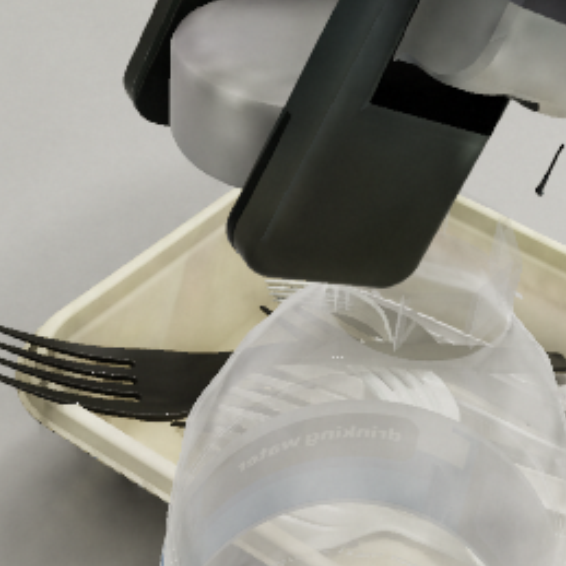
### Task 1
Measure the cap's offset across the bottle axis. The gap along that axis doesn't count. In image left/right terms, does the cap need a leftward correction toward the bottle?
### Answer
No
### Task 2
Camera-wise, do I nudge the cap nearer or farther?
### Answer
nearer
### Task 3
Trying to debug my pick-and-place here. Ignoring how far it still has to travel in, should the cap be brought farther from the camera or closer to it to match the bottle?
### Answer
Closer
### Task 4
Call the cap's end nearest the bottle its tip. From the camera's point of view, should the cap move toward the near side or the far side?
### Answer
Toward the near side.
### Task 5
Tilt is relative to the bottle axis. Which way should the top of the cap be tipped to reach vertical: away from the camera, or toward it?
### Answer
toward
